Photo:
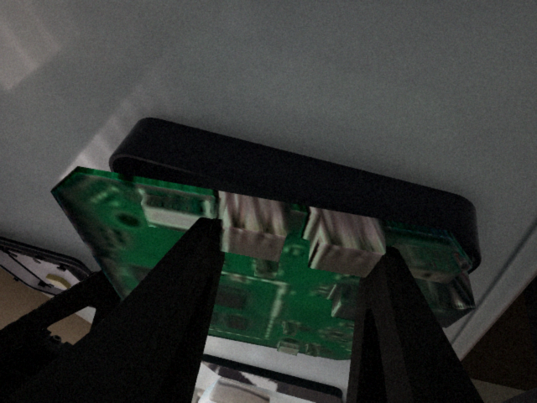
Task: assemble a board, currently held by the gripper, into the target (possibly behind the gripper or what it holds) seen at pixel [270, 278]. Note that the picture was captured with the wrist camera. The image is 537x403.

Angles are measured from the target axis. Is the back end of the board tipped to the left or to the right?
right
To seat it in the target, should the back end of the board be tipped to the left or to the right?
left
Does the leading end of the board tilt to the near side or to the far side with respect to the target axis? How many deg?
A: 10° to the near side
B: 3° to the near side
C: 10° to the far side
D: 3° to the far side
D
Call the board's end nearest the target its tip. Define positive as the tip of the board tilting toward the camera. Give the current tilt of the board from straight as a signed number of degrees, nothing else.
-3
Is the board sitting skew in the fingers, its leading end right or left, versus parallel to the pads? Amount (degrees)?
left, 1°
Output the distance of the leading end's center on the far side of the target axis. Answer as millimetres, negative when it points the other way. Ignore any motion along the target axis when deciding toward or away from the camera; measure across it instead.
-15.3
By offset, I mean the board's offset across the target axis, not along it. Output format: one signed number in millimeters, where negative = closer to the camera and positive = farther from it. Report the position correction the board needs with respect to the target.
15.3
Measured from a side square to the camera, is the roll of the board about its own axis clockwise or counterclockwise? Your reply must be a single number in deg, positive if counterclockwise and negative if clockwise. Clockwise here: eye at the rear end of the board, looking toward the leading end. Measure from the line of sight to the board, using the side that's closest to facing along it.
3
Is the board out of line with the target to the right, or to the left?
left
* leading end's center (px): (251, 293)
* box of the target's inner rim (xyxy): [104, 149, 490, 350]
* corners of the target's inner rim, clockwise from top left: (104, 149), (490, 253), (364, 350), (167, 289)
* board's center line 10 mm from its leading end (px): (245, 322)
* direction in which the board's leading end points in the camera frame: [0.16, -0.77, 0.62]
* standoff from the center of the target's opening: 14.0 mm
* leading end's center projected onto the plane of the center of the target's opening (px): (262, 257)
